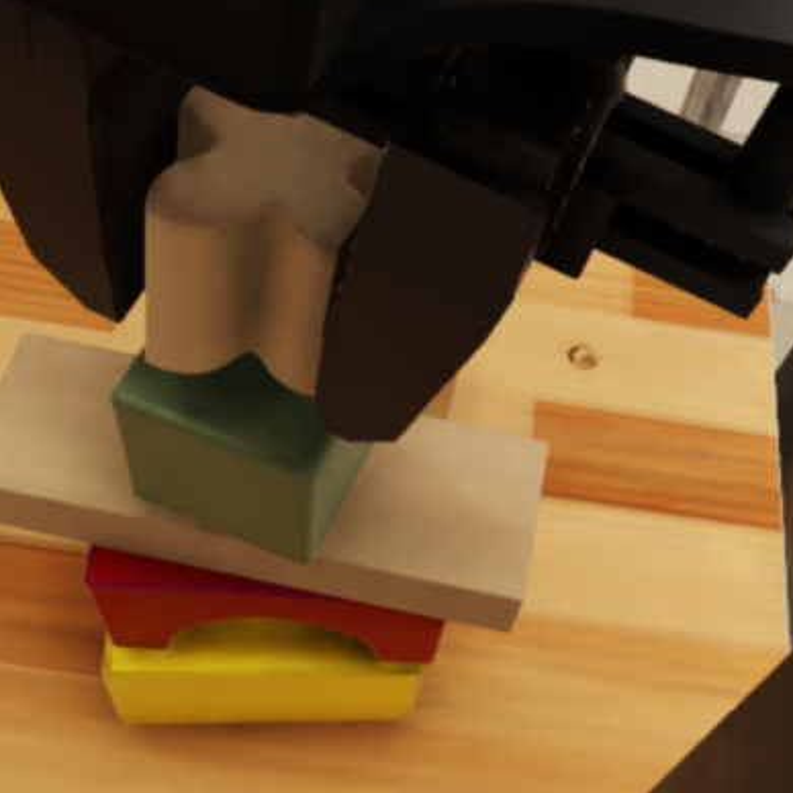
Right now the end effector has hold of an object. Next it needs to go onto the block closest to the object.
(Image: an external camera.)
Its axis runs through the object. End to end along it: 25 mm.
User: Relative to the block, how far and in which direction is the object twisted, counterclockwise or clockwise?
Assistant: It's twisted 18° counterclockwise.
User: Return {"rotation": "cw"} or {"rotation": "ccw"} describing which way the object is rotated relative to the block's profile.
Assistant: {"rotation": "ccw"}
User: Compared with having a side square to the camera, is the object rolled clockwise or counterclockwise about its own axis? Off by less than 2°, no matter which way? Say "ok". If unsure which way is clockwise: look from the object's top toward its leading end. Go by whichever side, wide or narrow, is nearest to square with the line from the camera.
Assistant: clockwise
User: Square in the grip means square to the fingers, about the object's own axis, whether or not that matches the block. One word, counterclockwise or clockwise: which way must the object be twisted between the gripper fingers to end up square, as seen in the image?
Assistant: clockwise
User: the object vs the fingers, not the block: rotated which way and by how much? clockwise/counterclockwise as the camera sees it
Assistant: counterclockwise, 18°
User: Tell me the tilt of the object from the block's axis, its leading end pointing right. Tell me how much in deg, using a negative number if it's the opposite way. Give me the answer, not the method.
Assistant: -7
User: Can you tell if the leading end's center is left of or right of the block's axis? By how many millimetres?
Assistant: right, 0.4 mm
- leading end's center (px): (258, 311)
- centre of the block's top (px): (257, 352)
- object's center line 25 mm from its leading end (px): (280, 159)
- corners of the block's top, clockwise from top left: (212, 241), (398, 314), (308, 478), (105, 393)
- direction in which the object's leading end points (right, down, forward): [-0.22, 0.50, 0.84]
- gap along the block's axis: 8.6 mm
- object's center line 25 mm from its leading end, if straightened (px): (249, 162)
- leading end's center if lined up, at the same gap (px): (255, 312)
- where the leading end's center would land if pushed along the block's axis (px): (261, 351)
